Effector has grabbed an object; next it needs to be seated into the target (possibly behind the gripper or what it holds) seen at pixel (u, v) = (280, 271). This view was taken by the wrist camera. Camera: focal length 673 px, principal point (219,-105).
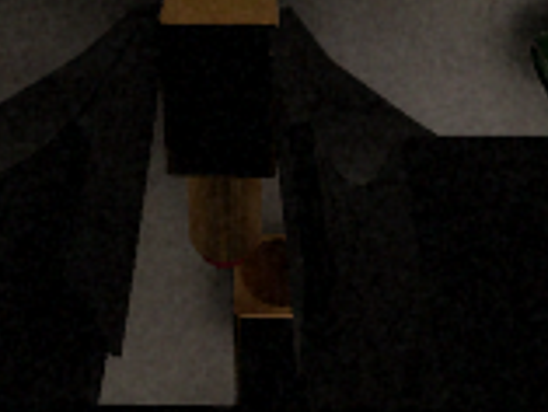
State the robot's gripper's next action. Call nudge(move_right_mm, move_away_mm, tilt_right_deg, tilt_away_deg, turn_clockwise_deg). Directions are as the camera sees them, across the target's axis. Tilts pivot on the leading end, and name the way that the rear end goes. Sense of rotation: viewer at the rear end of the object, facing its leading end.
nudge(13.2, 2.3, 0, 1, 0)
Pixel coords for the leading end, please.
(225,247)
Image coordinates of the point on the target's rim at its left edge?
(240,270)
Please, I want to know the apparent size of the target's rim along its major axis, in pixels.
80 px
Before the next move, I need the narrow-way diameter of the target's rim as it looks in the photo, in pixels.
68 px
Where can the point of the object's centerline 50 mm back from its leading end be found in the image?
(222,68)
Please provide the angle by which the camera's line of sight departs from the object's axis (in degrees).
42 deg
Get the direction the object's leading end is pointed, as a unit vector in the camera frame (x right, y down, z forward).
[0.02, 0.94, 0.35]
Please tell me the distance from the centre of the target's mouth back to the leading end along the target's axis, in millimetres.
10 mm
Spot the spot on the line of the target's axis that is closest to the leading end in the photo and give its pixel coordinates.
(280,240)
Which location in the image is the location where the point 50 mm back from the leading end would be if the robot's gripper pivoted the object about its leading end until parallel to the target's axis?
(220,67)
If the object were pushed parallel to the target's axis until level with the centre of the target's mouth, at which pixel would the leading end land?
(226,278)
